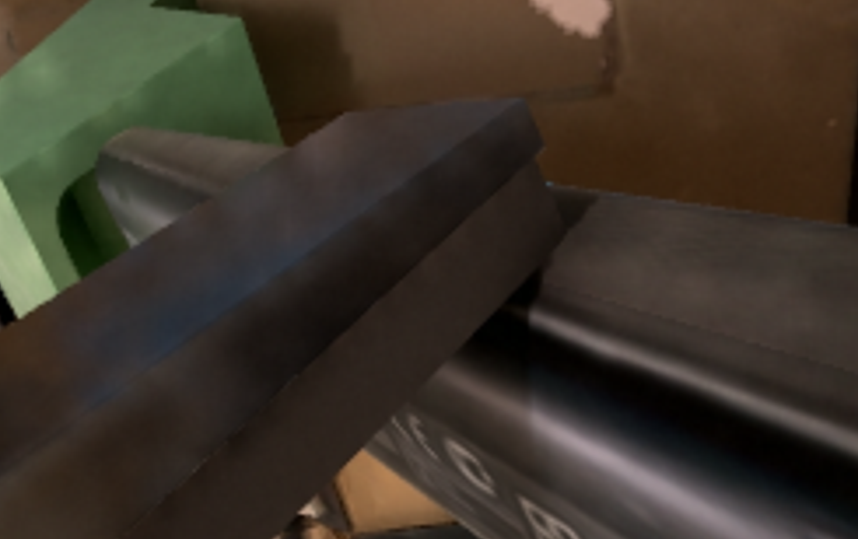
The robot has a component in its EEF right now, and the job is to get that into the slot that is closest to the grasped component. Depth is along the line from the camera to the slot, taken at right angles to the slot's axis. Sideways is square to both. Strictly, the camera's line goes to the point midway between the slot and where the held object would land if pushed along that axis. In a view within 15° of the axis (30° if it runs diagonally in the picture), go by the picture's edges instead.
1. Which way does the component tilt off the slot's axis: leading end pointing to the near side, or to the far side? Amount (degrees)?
20.4° to the far side
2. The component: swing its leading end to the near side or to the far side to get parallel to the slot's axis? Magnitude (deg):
20.4° to the near side
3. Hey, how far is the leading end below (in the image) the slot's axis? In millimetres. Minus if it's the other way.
-12.9
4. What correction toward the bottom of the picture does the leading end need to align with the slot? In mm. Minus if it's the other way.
+12.9
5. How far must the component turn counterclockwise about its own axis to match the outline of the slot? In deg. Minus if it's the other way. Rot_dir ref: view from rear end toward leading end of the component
0.0
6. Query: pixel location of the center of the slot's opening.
[109, 256]
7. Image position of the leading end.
[156, 219]
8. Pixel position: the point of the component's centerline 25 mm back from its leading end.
[190, 235]
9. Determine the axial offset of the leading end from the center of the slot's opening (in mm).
11.4
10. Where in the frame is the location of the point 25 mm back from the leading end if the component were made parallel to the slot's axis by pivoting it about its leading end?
[222, 248]
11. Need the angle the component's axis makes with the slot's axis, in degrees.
20.5
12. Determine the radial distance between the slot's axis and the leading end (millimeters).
13.0
